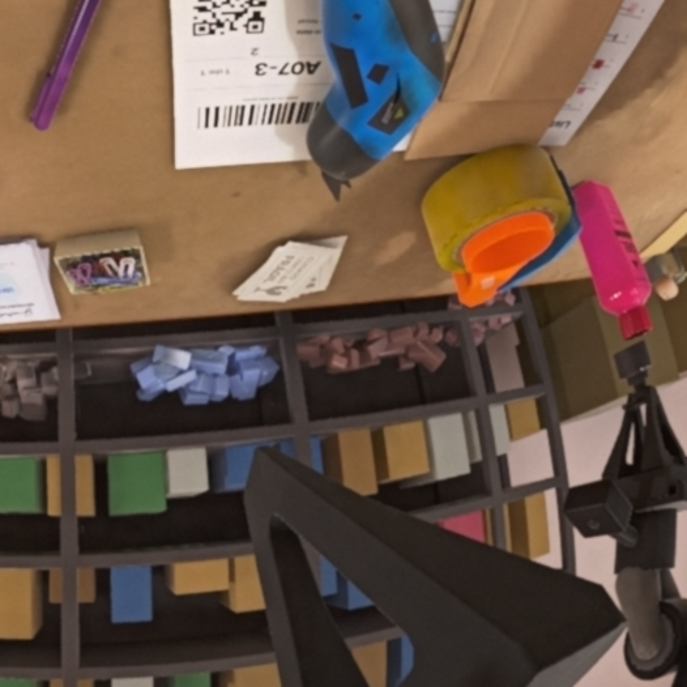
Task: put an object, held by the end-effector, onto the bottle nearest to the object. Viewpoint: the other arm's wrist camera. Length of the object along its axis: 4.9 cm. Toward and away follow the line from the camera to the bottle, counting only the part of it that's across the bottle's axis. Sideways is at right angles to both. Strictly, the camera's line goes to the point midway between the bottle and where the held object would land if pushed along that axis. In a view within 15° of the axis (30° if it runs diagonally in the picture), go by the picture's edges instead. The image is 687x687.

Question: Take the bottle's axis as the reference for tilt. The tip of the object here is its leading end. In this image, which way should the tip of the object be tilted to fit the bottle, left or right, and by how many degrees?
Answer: Right, 3 degrees
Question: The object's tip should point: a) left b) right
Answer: b
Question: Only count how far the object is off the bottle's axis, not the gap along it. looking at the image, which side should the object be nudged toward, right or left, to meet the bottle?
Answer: right
